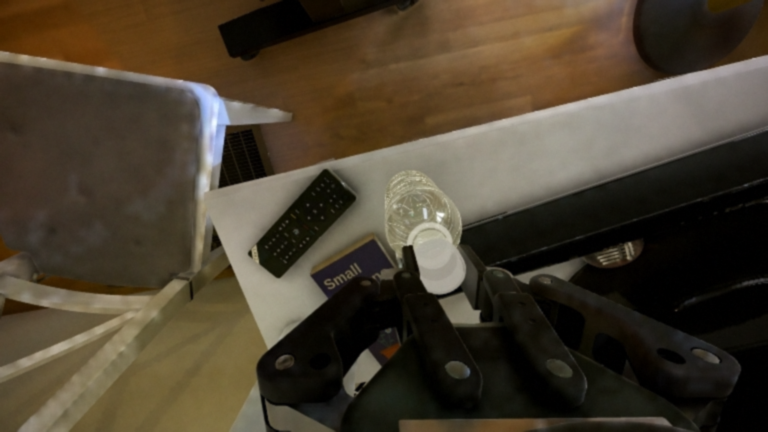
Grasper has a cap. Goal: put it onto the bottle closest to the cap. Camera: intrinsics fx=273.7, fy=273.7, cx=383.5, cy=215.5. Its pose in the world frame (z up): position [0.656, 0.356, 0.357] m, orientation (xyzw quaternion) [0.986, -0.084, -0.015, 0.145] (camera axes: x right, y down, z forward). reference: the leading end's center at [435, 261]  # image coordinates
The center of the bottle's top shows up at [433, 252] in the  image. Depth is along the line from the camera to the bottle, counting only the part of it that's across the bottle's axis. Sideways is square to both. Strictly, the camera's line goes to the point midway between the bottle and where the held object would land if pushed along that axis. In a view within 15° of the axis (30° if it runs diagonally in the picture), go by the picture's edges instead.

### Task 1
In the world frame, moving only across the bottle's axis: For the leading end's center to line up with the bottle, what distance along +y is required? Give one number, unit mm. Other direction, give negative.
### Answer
-2.1

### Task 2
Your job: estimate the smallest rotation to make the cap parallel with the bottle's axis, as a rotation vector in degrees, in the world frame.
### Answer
[0, 0, 0]

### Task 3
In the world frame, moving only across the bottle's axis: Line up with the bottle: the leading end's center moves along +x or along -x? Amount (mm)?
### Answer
+x, 0.9 mm

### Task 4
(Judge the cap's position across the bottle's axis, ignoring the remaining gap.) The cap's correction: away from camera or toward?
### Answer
Away from the camera.

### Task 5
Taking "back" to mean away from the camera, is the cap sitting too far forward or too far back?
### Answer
too far forward

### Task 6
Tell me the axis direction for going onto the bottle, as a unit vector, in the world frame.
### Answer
[0.00, 0.00, -1.00]
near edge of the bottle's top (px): [426, 236]
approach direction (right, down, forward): [0.00, -0.29, 0.96]
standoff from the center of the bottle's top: 16.7 mm
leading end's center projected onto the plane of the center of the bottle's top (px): [431, 250]
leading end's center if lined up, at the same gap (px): [437, 264]
